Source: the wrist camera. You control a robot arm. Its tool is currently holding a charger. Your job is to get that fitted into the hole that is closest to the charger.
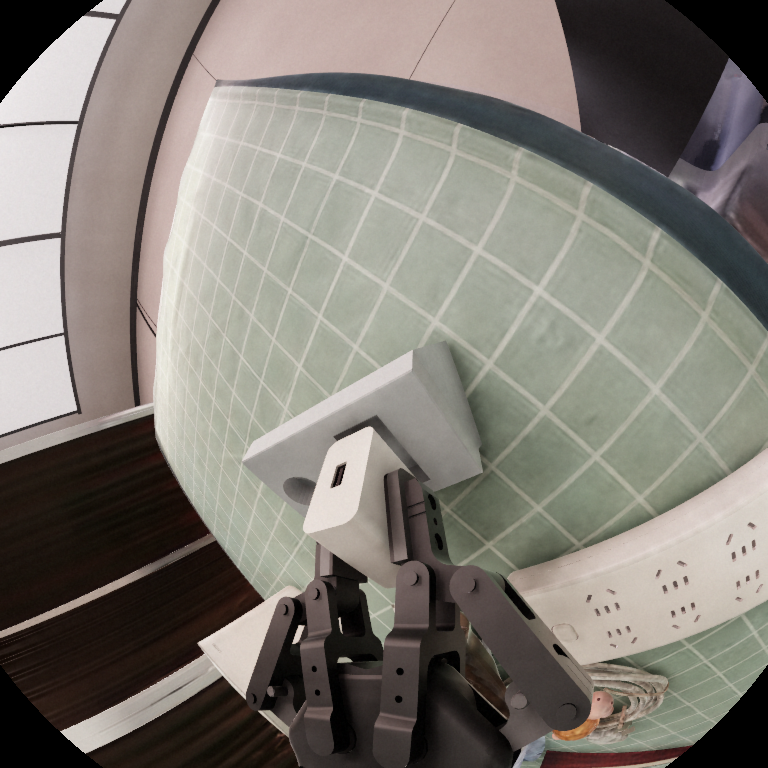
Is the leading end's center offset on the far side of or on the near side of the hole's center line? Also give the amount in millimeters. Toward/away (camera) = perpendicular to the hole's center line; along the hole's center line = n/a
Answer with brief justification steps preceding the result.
Leading end at [382, 468], hole at [383, 459]
Gap along the axis ≈ 9.6 mm
Pushed straight in, it lands at [384, 455]
Its miss has a component of 4.6 px to the near side
Scale that way ≈ 1.43 px/mm
Offset = 4.6 / 1.43 = 3.2 mm
Answer: Near side, 3.2 mm
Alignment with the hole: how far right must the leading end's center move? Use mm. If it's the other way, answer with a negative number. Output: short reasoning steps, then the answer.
Leading end at [382, 468], hole at [383, 459]
Gap along the axis ≈ 9.6 mm
Pushed straight in, it lands at [384, 455]
Its miss has a component of 0.3 px right
Scale that way ≈ 2.0 px/mm
Offset = 0.3 / 2.0 = 0.2 mm
Answer: -0.2
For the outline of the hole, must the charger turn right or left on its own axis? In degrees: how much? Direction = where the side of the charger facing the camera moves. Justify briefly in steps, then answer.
Across its leading end, its midline runs from [364, 476] to [402, 460]
Matched to the hole, that would run from [364, 476] to [402, 460]
So it's rolled about 0°
Answer: 0°
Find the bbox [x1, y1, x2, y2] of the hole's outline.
[332, 414, 430, 495]
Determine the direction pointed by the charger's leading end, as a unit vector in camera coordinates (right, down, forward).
[0.10, -0.51, 0.85]
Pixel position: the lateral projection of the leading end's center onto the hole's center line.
[381, 473]
